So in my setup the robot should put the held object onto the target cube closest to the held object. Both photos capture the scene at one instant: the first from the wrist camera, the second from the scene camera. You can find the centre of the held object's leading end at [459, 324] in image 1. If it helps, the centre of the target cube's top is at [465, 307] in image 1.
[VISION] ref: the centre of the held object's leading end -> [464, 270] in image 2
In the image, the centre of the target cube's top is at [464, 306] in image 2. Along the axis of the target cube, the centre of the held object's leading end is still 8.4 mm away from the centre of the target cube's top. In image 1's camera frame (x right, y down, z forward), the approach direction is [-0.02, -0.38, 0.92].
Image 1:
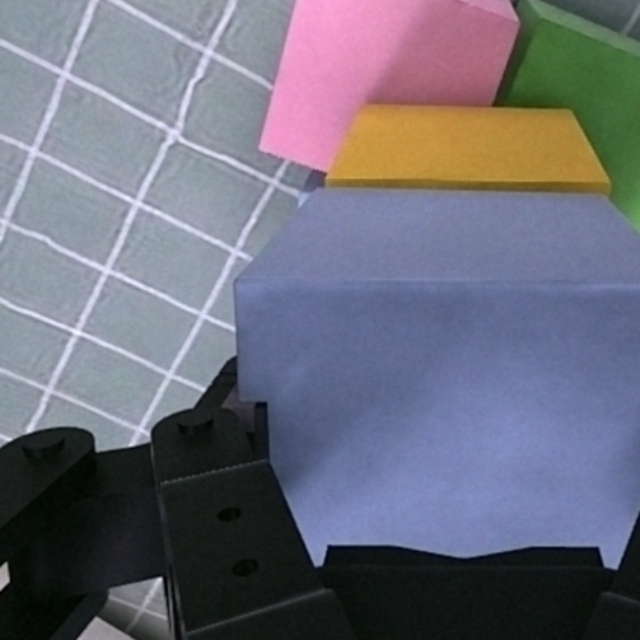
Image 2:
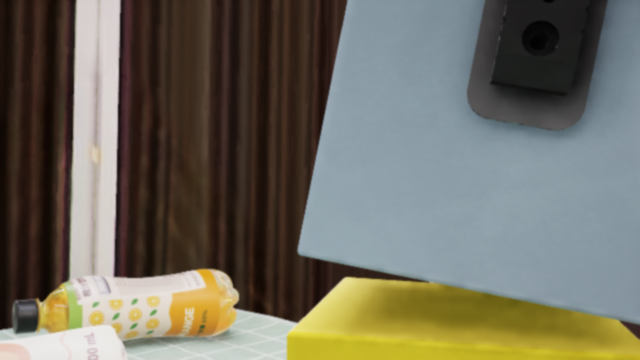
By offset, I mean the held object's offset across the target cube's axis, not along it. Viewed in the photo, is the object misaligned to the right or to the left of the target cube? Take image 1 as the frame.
Left
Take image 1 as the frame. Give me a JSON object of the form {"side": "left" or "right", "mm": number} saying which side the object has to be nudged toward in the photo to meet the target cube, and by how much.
{"side": "right", "mm": 2}
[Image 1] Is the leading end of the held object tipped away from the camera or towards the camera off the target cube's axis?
away
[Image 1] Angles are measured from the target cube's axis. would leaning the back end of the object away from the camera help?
yes
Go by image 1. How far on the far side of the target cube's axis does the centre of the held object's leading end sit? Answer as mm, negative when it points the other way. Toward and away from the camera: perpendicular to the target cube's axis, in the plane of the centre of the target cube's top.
0
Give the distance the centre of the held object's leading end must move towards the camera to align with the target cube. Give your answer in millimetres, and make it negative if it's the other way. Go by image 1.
0
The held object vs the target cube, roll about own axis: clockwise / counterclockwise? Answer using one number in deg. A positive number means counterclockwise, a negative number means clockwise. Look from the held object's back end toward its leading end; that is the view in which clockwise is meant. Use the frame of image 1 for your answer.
0
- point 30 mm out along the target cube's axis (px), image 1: [467, 374]
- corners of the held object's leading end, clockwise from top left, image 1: [316, 185], [606, 192], [589, 451], [321, 447]
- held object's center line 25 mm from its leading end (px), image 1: [459, 367]
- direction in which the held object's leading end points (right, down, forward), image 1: [-0.02, -0.23, 0.97]
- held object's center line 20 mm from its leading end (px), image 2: [480, 190]
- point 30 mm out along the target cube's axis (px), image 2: [468, 182]
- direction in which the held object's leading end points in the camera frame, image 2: [-0.19, 0.98, 0.03]
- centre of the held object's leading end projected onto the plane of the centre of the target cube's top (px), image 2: [463, 304]
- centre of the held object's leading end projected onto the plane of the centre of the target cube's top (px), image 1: [458, 308]
